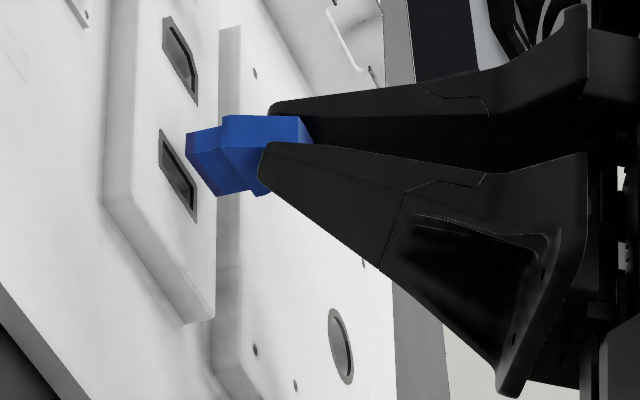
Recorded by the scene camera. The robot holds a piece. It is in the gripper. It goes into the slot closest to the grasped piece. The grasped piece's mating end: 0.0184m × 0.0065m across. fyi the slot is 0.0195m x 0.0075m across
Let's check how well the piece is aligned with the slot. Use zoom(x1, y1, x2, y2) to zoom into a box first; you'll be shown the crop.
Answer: zoom(130, 70, 280, 220)
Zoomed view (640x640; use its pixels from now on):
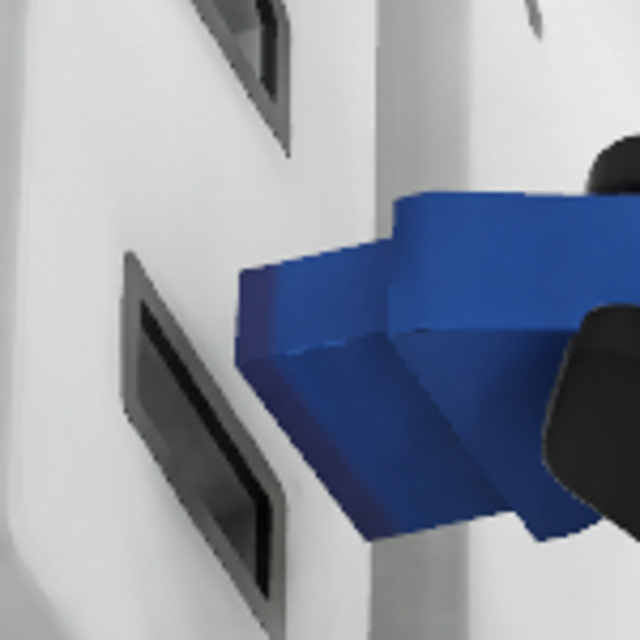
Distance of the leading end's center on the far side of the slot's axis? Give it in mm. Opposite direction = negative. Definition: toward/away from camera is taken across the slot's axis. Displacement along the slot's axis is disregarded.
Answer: 3.5
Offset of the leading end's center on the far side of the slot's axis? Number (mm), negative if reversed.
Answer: 3.5
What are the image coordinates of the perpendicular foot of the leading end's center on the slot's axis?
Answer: (288, 431)
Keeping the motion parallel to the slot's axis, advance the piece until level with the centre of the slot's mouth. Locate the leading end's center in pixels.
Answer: (219, 428)
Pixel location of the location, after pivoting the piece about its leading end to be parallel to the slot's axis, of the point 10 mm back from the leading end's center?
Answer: (471, 367)
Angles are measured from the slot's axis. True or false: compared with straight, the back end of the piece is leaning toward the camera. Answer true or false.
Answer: true
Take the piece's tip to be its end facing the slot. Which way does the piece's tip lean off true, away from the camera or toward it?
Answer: Away
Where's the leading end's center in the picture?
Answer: (302, 408)
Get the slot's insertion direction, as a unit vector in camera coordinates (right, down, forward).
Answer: [-0.94, 0.22, 0.26]
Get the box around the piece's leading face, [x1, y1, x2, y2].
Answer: [233, 269, 370, 544]
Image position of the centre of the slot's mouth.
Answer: (204, 451)
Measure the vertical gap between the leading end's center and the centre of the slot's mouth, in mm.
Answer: 5.0
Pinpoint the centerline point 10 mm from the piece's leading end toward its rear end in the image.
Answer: (469, 372)
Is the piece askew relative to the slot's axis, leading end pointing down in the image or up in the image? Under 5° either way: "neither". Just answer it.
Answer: neither
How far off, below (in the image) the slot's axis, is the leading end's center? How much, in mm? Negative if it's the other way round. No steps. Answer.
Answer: -1.1
